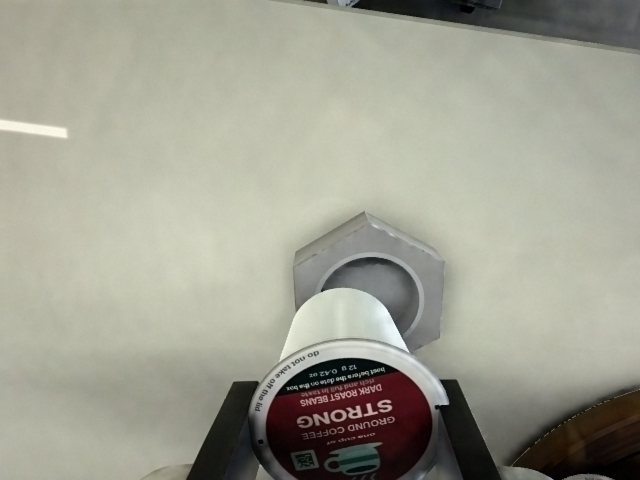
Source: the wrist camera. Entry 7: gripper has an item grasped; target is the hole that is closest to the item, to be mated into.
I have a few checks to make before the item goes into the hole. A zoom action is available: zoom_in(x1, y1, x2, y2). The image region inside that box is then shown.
zoom_in(170, 160, 490, 480)
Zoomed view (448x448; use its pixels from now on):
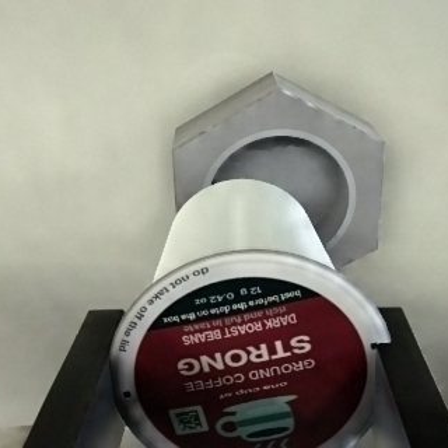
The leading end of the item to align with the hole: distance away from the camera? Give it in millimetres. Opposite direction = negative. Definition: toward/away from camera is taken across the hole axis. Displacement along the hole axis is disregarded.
-1.4
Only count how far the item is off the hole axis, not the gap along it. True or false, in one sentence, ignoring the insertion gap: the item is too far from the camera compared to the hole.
True, it is too far from the camera.
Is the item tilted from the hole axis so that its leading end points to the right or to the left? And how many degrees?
0°
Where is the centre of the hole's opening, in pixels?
[278, 202]
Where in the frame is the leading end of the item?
[240, 241]
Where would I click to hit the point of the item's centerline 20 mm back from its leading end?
[244, 290]
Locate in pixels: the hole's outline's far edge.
[287, 262]
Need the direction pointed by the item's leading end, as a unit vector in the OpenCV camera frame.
[0.01, -0.31, 0.95]
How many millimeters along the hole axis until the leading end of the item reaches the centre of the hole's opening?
14.7 mm
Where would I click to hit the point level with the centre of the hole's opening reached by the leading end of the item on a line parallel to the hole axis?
[238, 212]
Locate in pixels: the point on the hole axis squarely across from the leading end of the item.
[284, 230]
